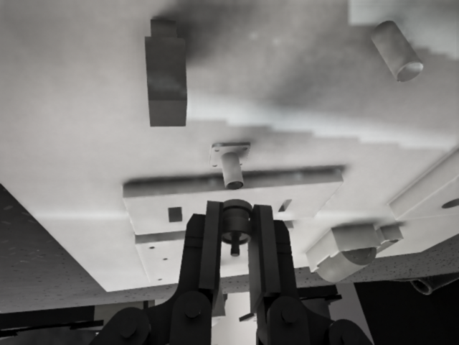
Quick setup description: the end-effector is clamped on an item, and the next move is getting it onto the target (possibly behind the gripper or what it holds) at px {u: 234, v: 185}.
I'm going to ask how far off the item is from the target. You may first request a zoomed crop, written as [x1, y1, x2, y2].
[190, 140, 310, 260]
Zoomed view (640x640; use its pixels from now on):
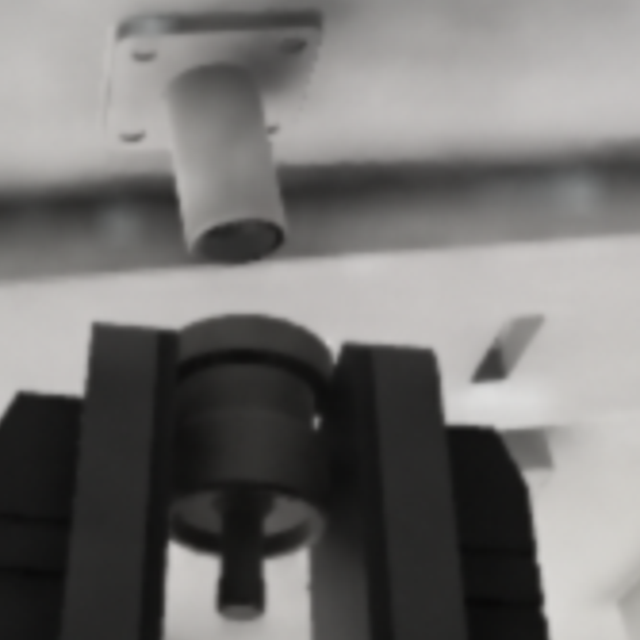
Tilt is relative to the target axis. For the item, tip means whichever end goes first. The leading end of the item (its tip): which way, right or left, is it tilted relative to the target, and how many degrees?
Right, 9°
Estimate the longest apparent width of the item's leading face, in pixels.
178 px
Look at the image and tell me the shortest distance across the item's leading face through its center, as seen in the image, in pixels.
93 px
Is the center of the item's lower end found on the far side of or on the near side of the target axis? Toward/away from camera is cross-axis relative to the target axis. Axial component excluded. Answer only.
far side
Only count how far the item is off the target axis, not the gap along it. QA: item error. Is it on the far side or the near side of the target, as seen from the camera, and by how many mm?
Far side, 6.8 mm
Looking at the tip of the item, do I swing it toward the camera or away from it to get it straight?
Toward
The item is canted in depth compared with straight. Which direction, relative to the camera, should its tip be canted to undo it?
Toward the camera
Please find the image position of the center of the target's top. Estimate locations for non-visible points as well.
[238, 243]
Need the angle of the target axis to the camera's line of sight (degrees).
62 degrees
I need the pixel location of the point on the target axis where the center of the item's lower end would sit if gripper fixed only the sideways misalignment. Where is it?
[252, 322]
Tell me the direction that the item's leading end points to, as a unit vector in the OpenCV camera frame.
[0.03, -0.79, 0.61]
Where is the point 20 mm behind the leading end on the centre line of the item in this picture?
[241, 586]
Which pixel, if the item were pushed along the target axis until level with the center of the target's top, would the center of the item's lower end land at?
[231, 282]
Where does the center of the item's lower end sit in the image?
[245, 359]
